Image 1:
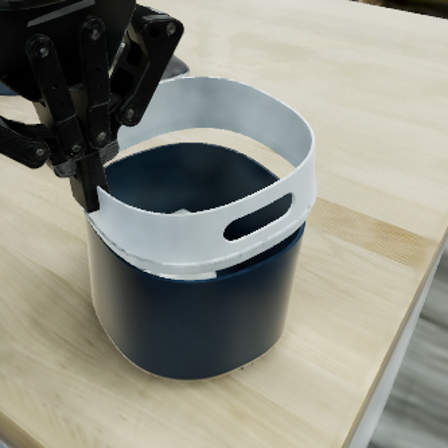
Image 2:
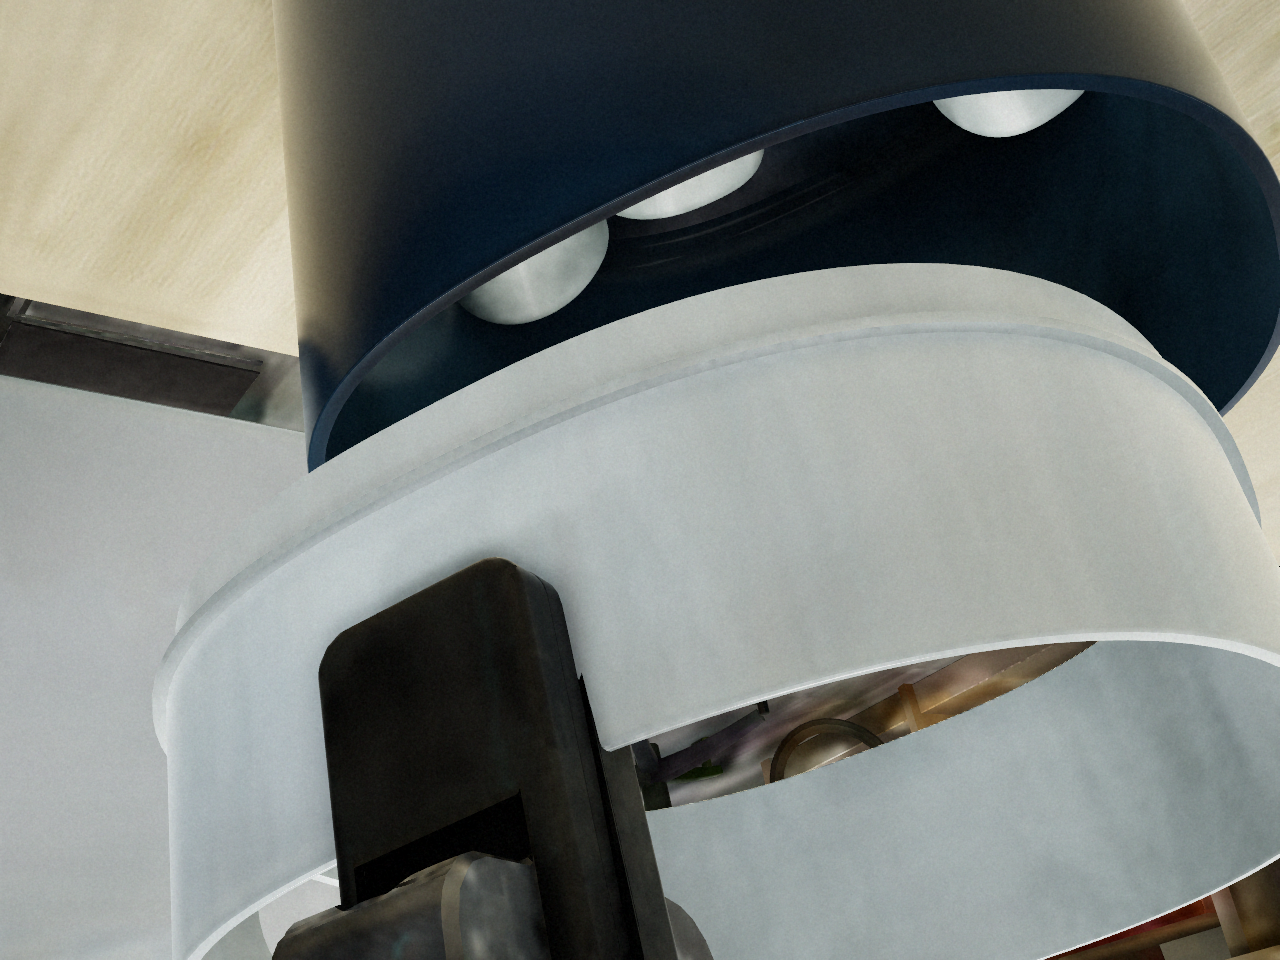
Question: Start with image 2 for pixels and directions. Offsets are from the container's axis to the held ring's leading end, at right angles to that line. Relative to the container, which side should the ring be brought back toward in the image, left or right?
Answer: Right
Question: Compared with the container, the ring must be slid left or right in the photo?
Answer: Right
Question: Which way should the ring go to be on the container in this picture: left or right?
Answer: right
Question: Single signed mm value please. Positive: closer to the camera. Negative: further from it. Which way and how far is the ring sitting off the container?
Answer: 6.5
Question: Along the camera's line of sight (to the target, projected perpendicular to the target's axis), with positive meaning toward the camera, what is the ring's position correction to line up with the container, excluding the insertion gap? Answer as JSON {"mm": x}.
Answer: {"mm": -6.5}
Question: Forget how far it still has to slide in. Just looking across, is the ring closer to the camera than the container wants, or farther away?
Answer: closer
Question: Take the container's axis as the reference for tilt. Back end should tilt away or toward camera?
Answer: away
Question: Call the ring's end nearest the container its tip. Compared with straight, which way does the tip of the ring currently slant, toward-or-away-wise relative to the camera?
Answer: Away from the camera
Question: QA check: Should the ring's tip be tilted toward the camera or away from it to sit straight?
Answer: The tip should be tilted 6° toward the camera.
